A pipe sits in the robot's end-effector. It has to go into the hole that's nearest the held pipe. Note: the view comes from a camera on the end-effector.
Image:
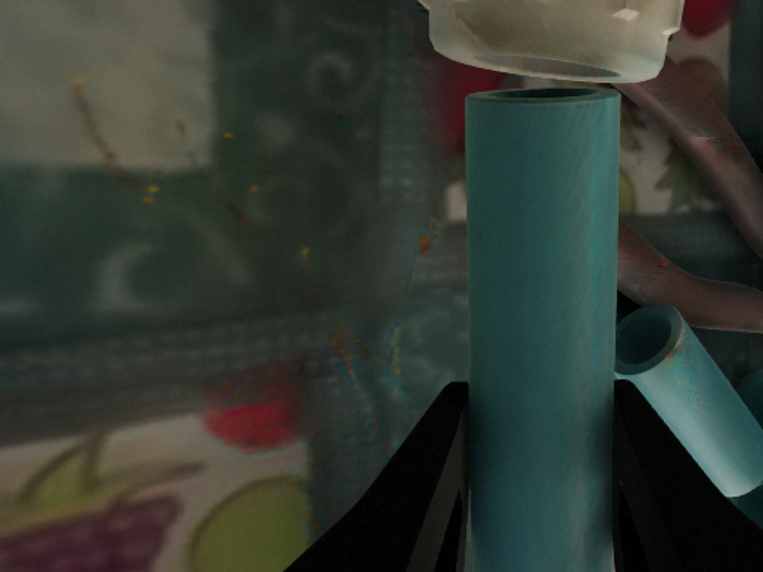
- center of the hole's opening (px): (546, 67)
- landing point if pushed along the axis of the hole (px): (546, 57)
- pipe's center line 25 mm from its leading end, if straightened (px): (523, 271)
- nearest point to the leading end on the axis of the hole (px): (543, 95)
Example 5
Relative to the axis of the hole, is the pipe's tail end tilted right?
yes
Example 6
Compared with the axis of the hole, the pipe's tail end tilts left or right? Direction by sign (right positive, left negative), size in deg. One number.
5.9
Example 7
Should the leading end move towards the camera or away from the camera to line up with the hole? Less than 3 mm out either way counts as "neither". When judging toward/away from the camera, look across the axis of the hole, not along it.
away
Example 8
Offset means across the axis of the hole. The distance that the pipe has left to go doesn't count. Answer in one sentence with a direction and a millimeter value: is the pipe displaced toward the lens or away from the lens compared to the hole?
It is displaced 12.3 mm toward the lens.
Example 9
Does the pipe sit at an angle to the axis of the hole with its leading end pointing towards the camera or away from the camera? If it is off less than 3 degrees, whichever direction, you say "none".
towards
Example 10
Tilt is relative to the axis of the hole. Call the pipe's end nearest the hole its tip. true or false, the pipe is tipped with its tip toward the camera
true
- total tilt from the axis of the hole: 9.3 degrees
